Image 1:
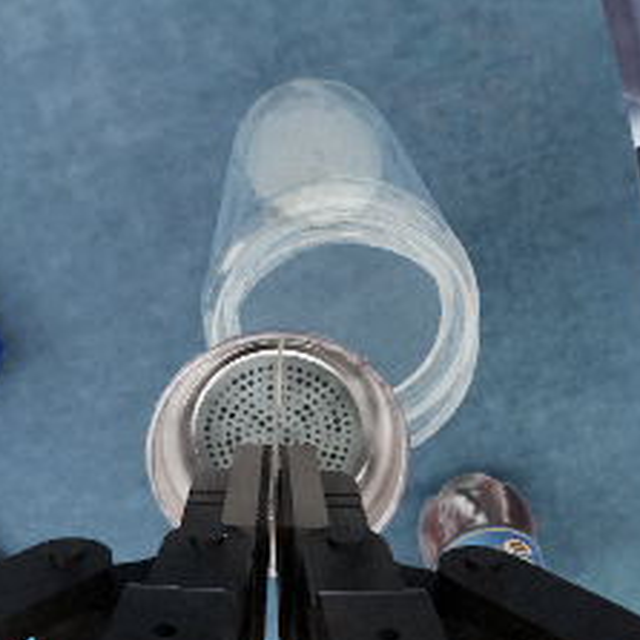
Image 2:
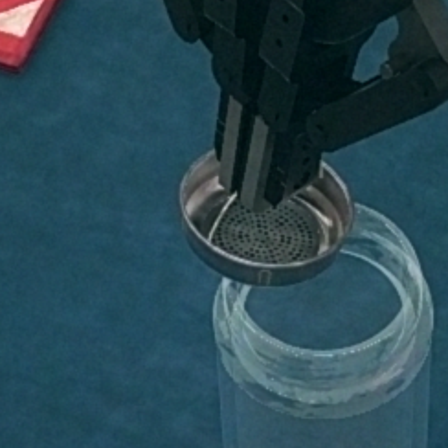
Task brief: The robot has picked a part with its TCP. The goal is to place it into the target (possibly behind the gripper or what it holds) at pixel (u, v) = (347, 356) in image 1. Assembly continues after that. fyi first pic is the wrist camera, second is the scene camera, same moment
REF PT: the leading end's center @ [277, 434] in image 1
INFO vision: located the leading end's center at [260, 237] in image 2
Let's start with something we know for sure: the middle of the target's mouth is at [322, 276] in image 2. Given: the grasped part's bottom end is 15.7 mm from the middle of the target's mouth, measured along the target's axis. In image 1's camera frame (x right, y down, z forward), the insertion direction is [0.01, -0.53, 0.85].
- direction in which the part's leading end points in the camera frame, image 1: [0.01, -0.34, 0.94]
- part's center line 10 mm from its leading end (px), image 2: [265, 213]
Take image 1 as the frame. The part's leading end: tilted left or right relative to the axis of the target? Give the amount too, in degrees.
1° left
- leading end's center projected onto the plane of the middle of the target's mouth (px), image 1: [277, 397]
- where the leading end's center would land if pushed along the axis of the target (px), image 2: [262, 267]
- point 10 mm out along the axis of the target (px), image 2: [322, 257]
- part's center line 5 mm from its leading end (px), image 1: [278, 443]
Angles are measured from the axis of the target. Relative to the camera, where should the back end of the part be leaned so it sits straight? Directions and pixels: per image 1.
Away from the camera
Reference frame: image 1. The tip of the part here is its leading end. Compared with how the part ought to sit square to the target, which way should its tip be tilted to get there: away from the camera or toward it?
Toward it
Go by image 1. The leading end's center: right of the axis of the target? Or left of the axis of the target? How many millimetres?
16 mm left
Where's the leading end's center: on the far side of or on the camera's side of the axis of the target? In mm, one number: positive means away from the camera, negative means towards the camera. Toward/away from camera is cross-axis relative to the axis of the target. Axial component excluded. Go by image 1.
9
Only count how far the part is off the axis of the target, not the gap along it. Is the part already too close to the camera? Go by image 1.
No
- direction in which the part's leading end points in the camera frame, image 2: [-0.13, 0.66, 0.74]
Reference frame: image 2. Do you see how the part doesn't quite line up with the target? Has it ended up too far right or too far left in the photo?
It's ended up too far left.
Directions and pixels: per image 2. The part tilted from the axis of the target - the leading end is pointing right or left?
left
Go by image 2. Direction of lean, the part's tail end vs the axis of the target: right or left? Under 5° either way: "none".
right
